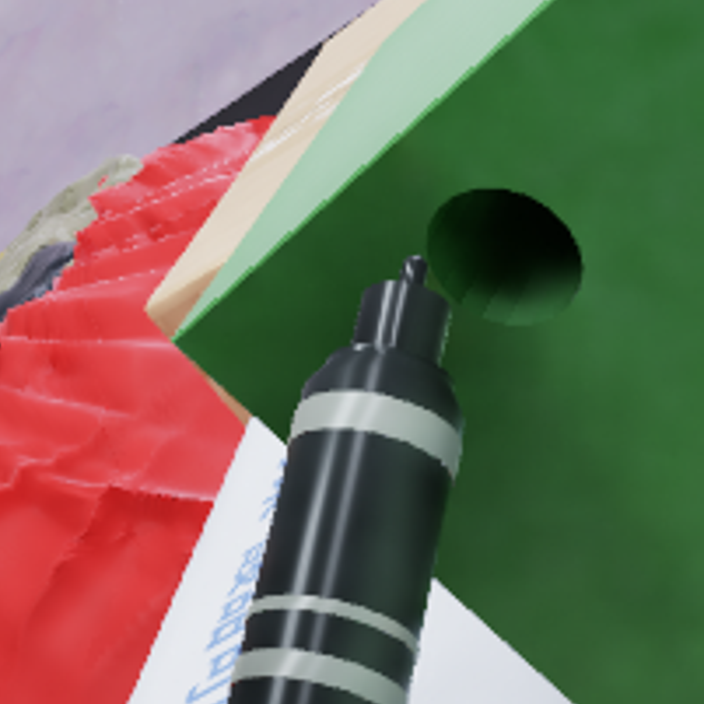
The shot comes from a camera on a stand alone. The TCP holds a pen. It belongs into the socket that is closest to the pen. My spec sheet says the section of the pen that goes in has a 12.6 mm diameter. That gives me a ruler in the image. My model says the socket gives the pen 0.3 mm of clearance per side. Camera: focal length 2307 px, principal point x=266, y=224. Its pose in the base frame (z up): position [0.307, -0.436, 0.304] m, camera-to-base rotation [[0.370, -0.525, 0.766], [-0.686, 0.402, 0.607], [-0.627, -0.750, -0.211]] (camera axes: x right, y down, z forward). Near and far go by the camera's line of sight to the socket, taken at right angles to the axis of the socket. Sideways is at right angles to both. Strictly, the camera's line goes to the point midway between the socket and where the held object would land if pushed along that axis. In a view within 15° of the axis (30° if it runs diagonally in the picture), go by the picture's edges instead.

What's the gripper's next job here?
Swing the pen's tail end 15° left and 22° closer to the camera, pivoting on its leading end. Shift the pen 6 mm right and 3 mm farther from the camera. Then slide it straight in.
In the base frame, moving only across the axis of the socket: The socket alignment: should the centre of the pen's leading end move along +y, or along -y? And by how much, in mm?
0 mm
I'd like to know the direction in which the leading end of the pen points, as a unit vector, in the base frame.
[0.89, -0.21, 0.40]
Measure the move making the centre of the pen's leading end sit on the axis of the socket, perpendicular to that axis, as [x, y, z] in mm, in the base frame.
[0.0, 0.1, -6.7]
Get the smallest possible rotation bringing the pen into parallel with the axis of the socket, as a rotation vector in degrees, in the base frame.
[0, 24, 12]
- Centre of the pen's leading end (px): x=417, y=256
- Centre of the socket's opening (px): x=503, y=257
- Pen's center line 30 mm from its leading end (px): x=337, y=616
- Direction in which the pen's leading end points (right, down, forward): [0.22, -0.85, 0.47]
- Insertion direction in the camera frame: [0.37, -0.53, 0.77]
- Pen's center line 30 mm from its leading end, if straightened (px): x=276, y=493
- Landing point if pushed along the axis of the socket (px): x=454, y=195
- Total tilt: 27°
